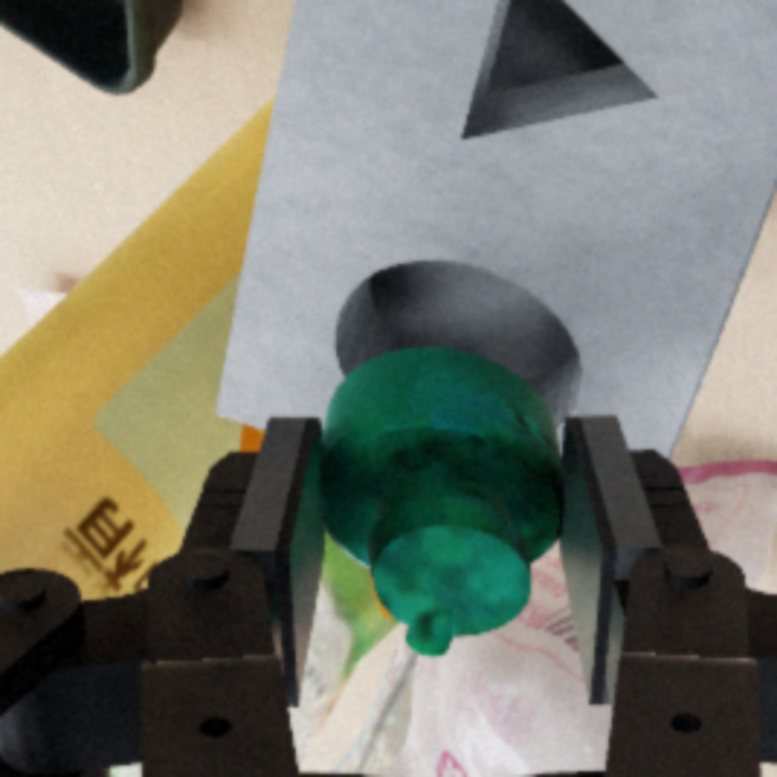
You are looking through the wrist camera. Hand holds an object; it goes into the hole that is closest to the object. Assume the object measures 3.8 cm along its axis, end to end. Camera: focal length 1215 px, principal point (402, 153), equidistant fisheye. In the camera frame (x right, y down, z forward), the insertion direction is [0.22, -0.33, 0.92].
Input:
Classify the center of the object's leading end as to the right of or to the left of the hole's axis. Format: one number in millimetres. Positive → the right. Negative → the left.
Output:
1.6
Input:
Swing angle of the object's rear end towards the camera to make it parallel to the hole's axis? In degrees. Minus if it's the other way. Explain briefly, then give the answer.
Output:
Leading end at (441, 435)
30 mm back along its center line: (449, 554)
If it were straight, that would be at (397, 558)
The difference has a component of 17.0 px nearer to the camera
At about 5.86 px/mm, that's 17.0 / 5.86 = 2.9 mm
Its rear end leans asin(2.9 / 30) = 6° that way, so its leading end points further from the camera
So: -6
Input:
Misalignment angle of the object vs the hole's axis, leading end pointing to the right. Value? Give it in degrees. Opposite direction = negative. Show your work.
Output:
Leading end at (441, 435)
30 mm back along its center line: (449, 554)
If it were straight, that would be at (397, 558)
The difference has a component of 47.3 px to the right
At about 7.78 px/mm, that's 47.3 / 7.78 = 6.1 mm
Its rear end leans asin(6.1 / 30) = 12° that way, so its leading end points to the left
So: -12
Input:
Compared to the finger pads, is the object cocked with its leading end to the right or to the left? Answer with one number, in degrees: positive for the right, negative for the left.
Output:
-1
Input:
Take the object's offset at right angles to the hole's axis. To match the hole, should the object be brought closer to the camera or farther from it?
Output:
Closer
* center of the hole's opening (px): (457, 360)
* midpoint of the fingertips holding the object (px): (443, 500)
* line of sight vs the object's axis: 31°
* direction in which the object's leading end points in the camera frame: [-0.01, -0.31, 0.95]
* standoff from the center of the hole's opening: 13.9 mm
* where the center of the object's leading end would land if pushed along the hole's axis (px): (458, 388)
